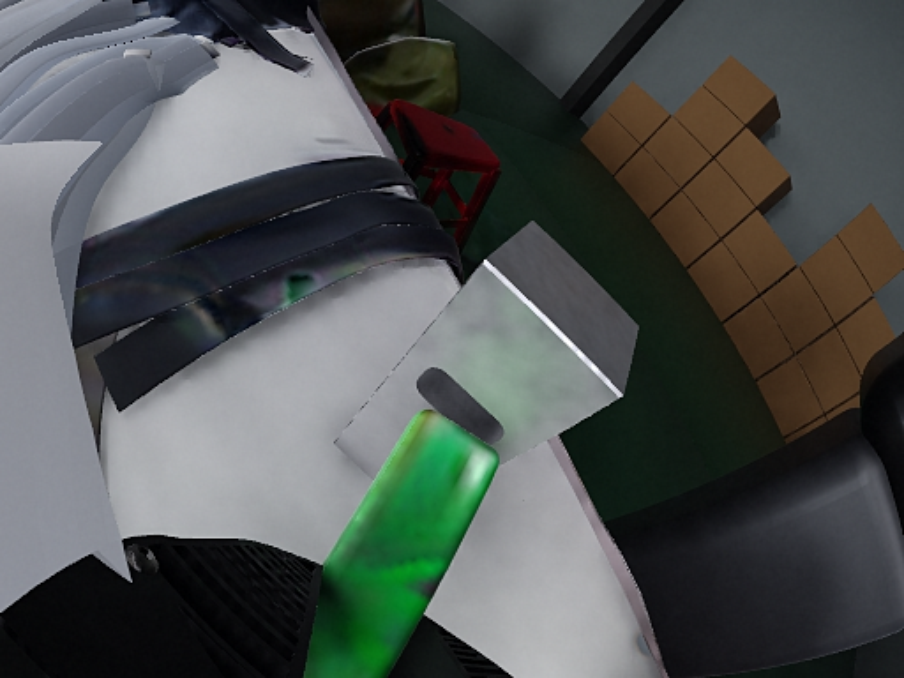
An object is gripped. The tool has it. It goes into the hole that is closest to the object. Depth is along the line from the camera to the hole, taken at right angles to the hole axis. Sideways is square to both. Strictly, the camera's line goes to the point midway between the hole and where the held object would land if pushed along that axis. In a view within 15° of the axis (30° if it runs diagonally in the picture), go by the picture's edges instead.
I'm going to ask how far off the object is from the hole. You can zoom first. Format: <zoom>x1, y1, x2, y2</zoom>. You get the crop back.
<zoom>190, 148, 720, 678</zoom>
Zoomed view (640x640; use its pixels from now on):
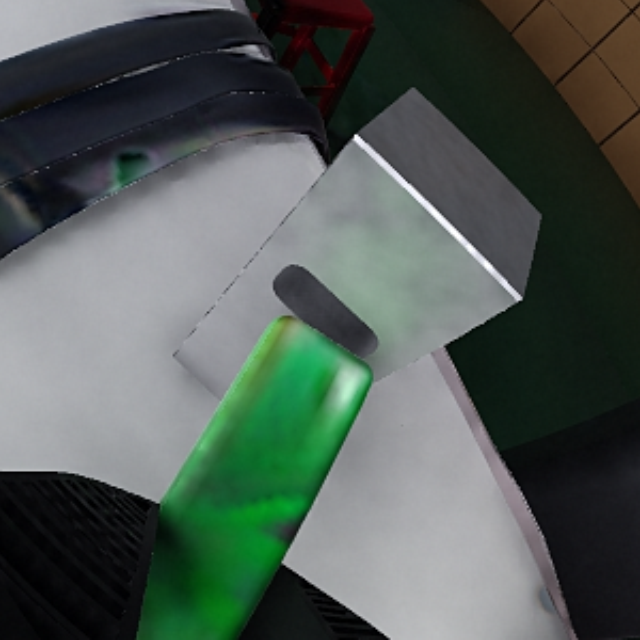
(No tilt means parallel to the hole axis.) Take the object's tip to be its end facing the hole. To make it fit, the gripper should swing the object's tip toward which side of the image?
Right
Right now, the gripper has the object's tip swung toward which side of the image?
Left
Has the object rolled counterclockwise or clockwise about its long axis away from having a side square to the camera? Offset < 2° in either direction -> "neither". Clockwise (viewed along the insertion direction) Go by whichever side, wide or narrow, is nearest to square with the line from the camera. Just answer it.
clockwise
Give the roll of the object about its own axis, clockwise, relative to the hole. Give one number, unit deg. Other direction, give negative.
-6
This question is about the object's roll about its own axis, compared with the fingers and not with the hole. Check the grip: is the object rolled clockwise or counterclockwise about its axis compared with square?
counterclockwise
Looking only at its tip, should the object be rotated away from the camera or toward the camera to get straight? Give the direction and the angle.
Away from the camera, 14°
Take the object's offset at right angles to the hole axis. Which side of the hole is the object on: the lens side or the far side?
the far side
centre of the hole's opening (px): [324, 314]
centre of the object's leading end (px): [326, 342]
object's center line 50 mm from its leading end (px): [192, 570]
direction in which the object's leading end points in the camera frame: [0.45, -0.69, 0.56]
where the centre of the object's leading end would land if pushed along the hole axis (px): [331, 335]
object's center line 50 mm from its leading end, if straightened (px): [166, 553]
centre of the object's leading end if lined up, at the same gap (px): [319, 322]
